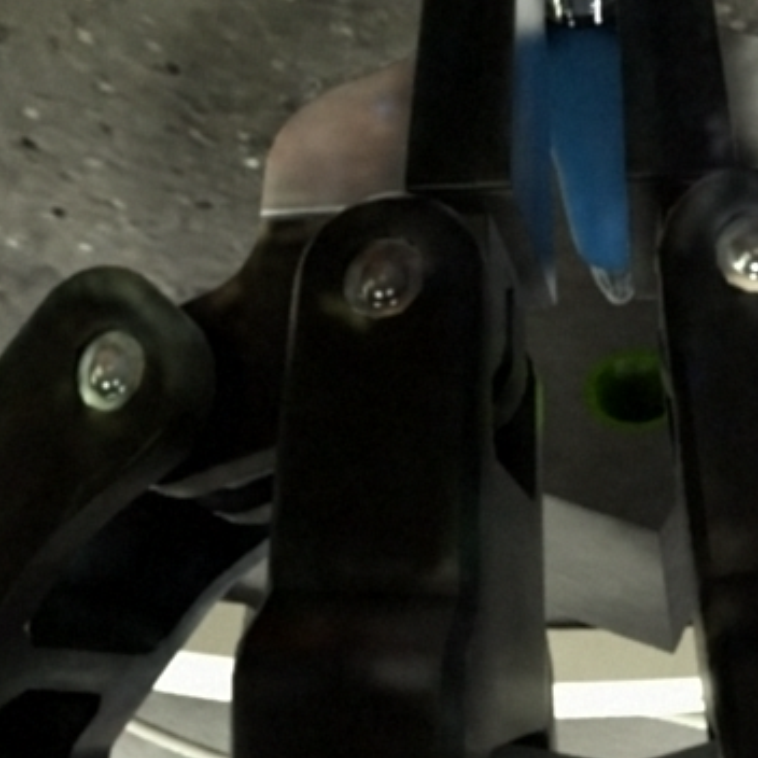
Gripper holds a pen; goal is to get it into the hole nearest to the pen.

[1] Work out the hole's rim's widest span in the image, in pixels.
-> 87 px
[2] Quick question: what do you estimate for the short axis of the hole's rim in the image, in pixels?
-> 66 px
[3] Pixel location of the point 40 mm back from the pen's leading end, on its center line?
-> x=595, y=93
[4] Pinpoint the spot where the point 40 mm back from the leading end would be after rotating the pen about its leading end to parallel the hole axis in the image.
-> x=592, y=50
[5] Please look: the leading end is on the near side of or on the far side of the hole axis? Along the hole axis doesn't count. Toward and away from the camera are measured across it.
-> far side
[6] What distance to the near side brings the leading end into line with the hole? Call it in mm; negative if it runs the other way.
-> 2.6
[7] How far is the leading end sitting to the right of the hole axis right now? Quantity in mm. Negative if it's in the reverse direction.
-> -0.7
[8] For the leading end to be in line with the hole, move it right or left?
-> right
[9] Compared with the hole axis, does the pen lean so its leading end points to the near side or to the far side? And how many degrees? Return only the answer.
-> far side, 11°
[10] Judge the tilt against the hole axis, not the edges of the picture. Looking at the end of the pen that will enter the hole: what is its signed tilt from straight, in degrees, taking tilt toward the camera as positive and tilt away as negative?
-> -11°
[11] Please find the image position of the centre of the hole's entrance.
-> x=637, y=389
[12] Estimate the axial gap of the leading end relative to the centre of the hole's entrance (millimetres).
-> 17.7 mm
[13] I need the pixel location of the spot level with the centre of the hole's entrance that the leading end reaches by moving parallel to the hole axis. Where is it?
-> x=630, y=376
